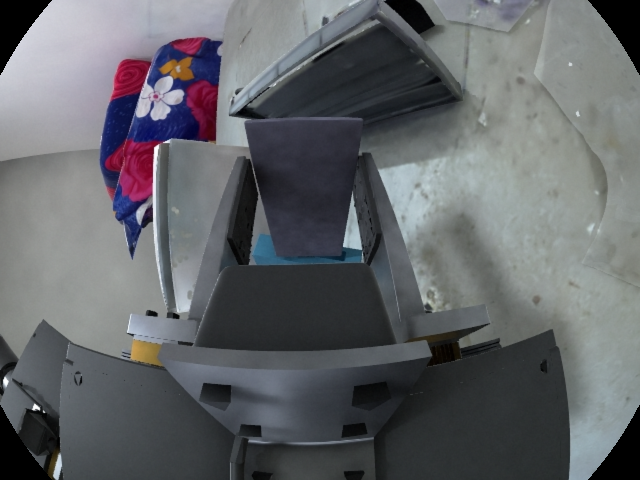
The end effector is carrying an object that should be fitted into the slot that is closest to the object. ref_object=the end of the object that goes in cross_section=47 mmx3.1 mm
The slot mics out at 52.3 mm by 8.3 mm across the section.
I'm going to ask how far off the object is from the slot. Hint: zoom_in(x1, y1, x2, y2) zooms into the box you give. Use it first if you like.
zoom_in(210, 90, 430, 310)
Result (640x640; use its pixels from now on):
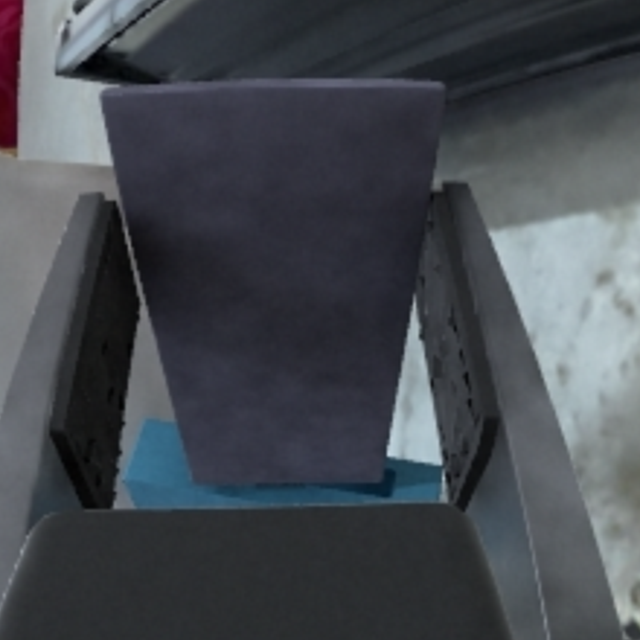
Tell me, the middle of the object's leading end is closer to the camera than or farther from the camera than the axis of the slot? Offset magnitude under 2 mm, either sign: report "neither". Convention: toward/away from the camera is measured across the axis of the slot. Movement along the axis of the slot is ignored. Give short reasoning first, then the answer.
Leading end at (287, 480), slot at (293, 468)
Gap along the axis ≈ 3.1 mm
Pushed straight in, it lands at (287, 486)
Its miss has a component of 18.1 px closer to the camera
Scale that way ≈ 3.46 px/mm
Offset = 18.1 / 3.46 = 5.2 mm
=> closer
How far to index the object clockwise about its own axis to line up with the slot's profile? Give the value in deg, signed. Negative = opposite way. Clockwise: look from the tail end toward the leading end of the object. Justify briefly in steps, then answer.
Across its leading end, its midline runs from (193, 481) to (381, 479)
Matched to the slot, that would run from (196, 465) to (380, 495)
So it's rolled about 12° counterclockwise
=> 12
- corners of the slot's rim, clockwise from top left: (198, 438), (397, 470), (393, 499), (190, 465)
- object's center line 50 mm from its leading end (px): (281, 351)
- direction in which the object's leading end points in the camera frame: [-0.02, 0.54, 0.84]
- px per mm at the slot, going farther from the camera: 3.4
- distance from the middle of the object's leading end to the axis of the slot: 5.5 mm
